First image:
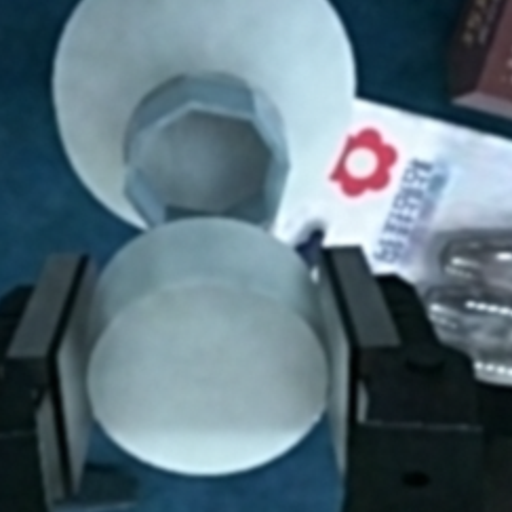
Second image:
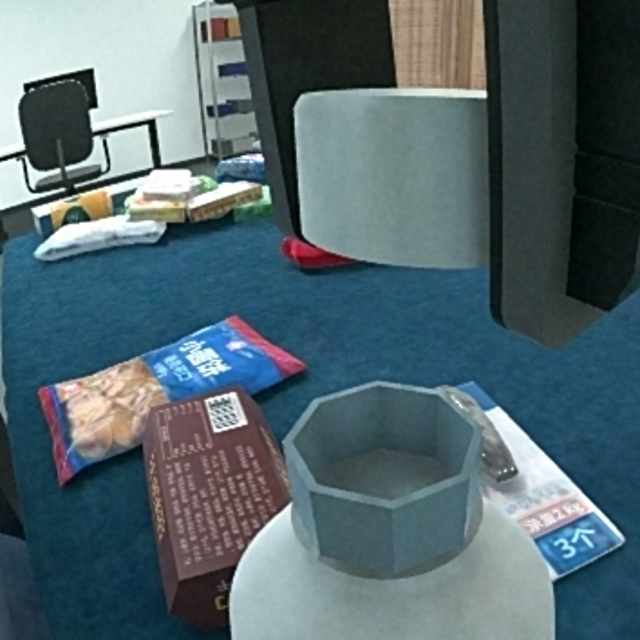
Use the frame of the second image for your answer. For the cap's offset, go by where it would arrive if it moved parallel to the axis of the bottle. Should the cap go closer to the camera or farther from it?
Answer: Closer
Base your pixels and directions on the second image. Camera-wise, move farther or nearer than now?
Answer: Nearer
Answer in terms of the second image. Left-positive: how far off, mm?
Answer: -7.7 mm
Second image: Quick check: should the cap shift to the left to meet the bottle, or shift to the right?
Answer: It should shift to the left.
